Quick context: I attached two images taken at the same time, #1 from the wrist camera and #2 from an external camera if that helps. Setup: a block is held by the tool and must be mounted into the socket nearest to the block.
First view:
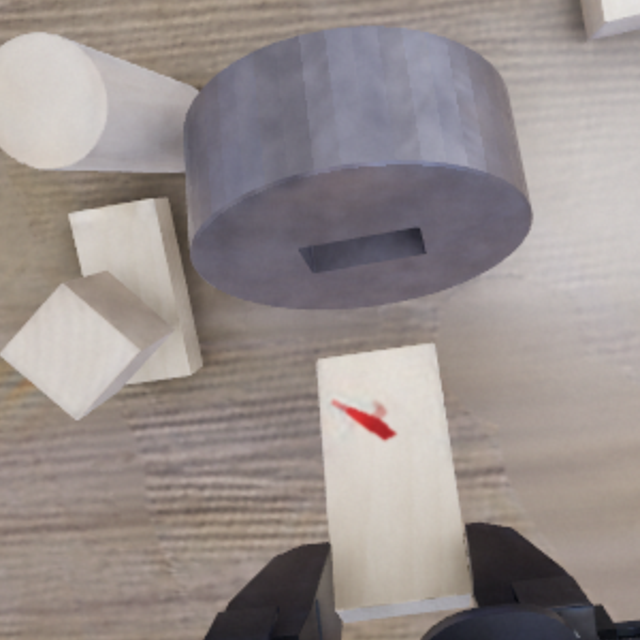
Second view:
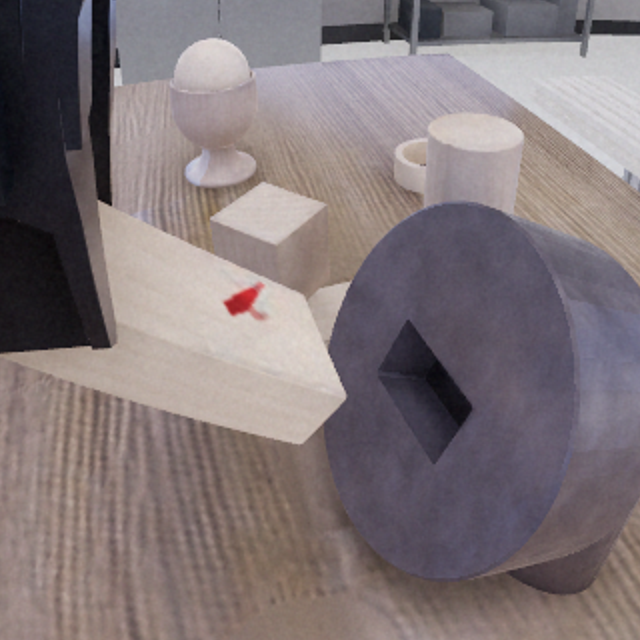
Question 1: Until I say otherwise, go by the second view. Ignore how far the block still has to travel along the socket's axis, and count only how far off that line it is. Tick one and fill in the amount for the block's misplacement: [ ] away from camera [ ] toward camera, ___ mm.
Toward camera, 2.2 mm
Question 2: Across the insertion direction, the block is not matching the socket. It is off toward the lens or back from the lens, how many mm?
Toward the lens, 2.2 mm.
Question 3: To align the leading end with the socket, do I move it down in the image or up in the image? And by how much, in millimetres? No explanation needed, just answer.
Down, 2.3 mm
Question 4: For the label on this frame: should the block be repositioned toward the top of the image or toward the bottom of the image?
Bottom
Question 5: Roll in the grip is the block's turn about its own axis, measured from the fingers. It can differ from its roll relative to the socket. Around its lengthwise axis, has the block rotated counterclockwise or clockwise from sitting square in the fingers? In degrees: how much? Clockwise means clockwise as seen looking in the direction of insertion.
Counterclockwise, 1°
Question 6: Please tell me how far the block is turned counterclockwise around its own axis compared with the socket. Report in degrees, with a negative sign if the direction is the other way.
-5
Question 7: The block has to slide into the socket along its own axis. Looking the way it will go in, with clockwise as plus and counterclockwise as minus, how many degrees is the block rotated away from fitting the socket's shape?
+5°
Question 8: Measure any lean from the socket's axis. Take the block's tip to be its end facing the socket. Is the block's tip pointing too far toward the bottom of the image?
Yes
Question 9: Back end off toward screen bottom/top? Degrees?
Toward screen top, 9°
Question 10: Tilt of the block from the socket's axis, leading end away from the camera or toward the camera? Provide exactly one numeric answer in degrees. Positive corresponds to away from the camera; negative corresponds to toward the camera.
9
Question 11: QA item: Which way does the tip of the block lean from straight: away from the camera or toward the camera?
The tip leans 9° away from the camera.
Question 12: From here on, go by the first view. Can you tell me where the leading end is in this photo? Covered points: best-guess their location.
[377, 363]
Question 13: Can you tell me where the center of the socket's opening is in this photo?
[363, 251]
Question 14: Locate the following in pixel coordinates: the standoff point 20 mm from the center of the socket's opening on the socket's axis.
[372, 321]
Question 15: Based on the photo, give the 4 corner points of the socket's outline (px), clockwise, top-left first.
[297, 248], [419, 226], [426, 253], [313, 273]
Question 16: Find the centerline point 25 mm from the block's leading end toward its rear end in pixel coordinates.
[388, 456]
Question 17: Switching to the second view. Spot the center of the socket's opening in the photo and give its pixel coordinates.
[420, 389]
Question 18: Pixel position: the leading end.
[303, 367]
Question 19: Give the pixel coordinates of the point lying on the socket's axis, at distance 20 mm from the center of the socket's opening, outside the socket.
[348, 383]
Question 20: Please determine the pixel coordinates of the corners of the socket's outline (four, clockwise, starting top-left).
[407, 317], [473, 407], [434, 465], [376, 373]
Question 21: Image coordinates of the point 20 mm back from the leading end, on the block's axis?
[220, 339]
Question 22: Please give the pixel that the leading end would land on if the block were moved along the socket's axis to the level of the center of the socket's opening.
[426, 379]
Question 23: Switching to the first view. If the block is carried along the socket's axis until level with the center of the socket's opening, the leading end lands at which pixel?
[362, 246]
